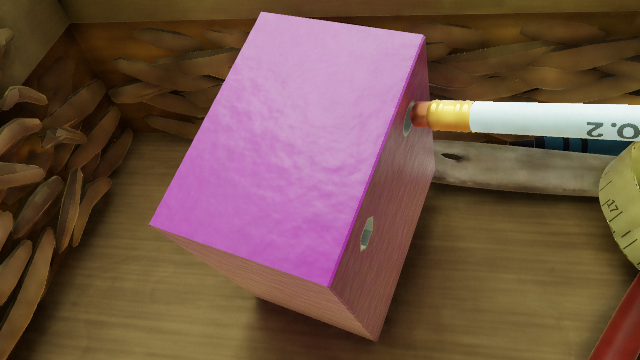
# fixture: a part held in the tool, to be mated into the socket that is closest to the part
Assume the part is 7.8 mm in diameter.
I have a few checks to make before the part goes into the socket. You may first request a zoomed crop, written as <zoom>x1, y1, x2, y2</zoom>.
<zoom>370, 30, 530, 190</zoom>
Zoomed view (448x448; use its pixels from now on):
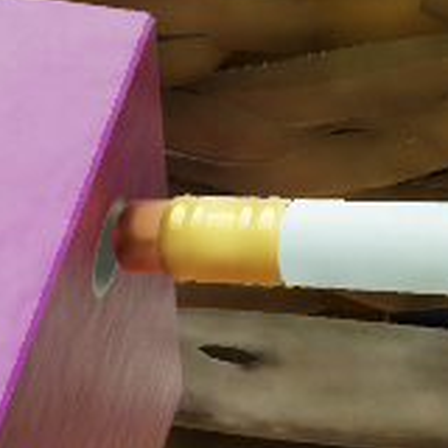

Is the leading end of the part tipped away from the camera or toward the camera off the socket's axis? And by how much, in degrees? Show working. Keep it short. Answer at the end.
If it were straight, the part would be seen about 78° from end-on
It's seen about 65° from end-on
Its tail end leans 78 - 65 = 13° toward the camera, so its leading end points away from the camera
Answer: away, 13 degrees

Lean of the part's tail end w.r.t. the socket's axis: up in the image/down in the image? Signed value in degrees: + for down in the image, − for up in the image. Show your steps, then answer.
Leading end at (124, 236)
20 mm back along its center line: (338, 244)
If it were straight, that would be at (342, 280)
The difference has a component of 33.1 px up in the image
At about 11.66 px/mm, that's 33.1 / 11.66 = 2.8 mm
Its tail end leans asin(2.8 / 20) = 8° that way, so its leading end points down in the image
Answer: -8
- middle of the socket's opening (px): (109, 248)
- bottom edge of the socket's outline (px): (99, 292)
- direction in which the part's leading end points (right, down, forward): [-0.81, -0.11, 0.57]
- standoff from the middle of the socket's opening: 1.7 mm
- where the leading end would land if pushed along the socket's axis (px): (106, 232)
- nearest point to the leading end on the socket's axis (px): (127, 252)
